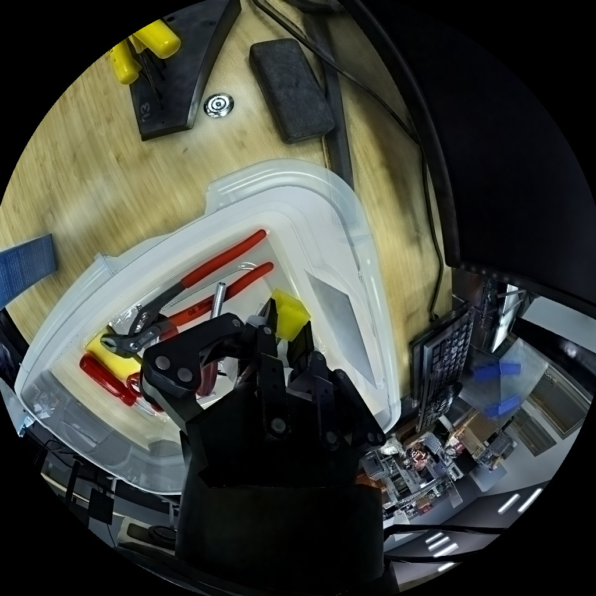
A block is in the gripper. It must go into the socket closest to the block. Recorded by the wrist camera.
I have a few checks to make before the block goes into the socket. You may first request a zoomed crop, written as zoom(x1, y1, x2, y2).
zoom(210, 280, 330, 400)
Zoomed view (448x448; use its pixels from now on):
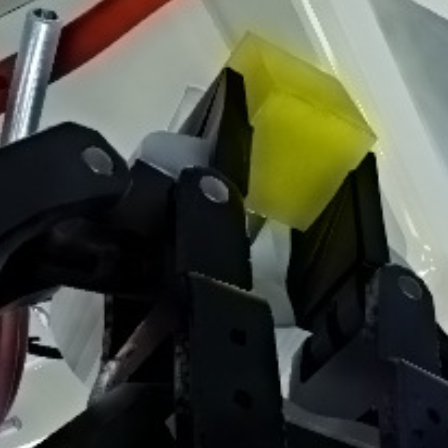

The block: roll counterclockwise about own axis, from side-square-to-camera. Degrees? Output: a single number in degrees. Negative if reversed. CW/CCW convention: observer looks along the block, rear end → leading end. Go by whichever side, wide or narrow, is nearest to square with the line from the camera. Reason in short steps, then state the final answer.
Across its leading end, its midline runs from [193, 155] to [291, 198]
Square to the camera, that would run from [195, 142] to [292, 212]
So it's rolled about 29° counterclockwise
Answer: 29

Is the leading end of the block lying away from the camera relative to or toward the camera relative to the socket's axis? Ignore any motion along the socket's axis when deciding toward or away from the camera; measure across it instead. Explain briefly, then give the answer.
Leading end at [243, 177], socket at [223, 232]
Gap along the axis ≈ 18.1 mm
Pushed straight in, it lands at [207, 243]
Its miss has a component of 16.6 px toward the camera
Scale that way ≈ 2.26 px/mm
Offset = 16.6 / 2.26 = 7.3 mm
Answer: toward

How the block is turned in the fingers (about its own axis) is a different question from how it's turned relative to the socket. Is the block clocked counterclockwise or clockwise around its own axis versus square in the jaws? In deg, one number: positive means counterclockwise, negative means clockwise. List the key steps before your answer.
Across its leading end, its midline runs from [193, 155] to [291, 198]
Square in the fingers, that would run from [192, 149] to [292, 204]
So it's rolled about 11° counterclockwise
Answer: 11

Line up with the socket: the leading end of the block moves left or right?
right

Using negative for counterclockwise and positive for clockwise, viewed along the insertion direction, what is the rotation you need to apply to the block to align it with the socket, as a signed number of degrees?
+7°

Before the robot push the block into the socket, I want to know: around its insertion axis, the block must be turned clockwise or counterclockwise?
Clockwise

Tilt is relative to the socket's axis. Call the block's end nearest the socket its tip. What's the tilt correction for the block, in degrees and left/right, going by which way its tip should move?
6° right

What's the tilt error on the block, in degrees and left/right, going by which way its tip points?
6° left
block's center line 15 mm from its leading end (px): [283, 122]
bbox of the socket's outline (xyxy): [169, 182, 283, 286]
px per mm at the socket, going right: 4.4
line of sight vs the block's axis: 67 degrees
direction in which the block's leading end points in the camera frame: [-0.57, 0.79, 0.22]
